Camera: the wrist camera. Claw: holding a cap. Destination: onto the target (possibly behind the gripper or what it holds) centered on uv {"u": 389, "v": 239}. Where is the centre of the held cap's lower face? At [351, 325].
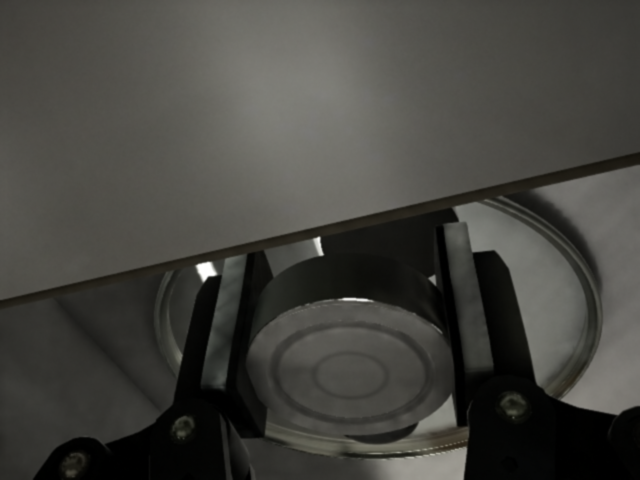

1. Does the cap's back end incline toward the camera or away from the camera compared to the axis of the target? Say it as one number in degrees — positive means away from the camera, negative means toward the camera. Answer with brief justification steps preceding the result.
Leading end at [351, 325]
10 mm back along its center line: [350, 364]
If it were straight, that would be at [350, 366]
The difference has a component of 1.2 px toward the camera
At about 3.08 px/mm, that's 1.2 / 3.08 = 0.4 mm
Its back end leans asin(0.4 / 10) = 2° that way, so its leading end points away from the camera
Answer: -2
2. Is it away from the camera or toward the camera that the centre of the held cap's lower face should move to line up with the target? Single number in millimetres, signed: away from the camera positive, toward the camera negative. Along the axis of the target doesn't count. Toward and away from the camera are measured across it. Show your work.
Leading end at [351, 325], target at [389, 239]
Gap along the axis ≈ 45.9 mm
Pushed straight on, it lands at [351, 191]
Its miss has a component of 50.1 px toward the camera
Scale that way ≈ 2.79 px/mm
Offset = 50.1 / 2.79 = 18.0 mm
Answer: 18.0
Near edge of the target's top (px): [389, 182]
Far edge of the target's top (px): [389, 288]
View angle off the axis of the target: 42°
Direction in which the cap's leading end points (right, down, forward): [0.05, -0.64, 0.77]
